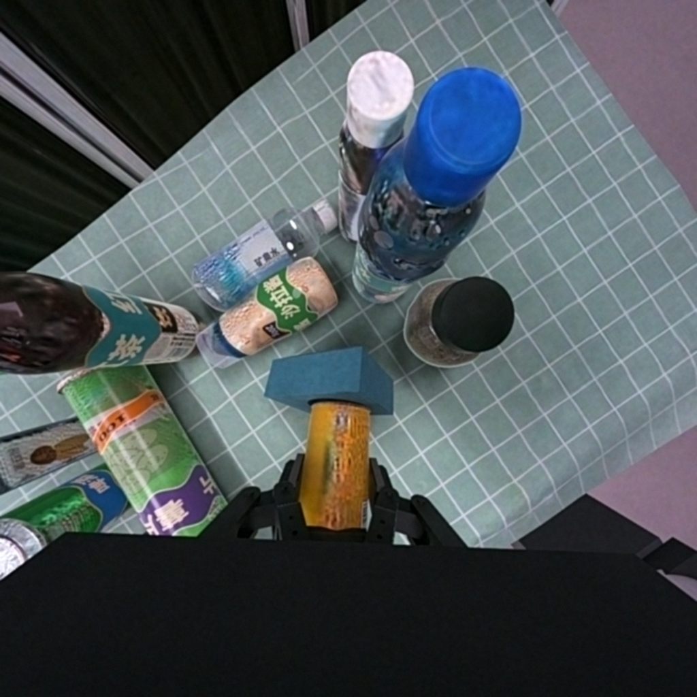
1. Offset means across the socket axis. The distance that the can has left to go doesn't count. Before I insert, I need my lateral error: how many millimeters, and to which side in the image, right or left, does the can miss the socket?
3.1 mm, right
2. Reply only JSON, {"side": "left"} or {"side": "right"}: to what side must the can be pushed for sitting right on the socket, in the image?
{"side": "left"}
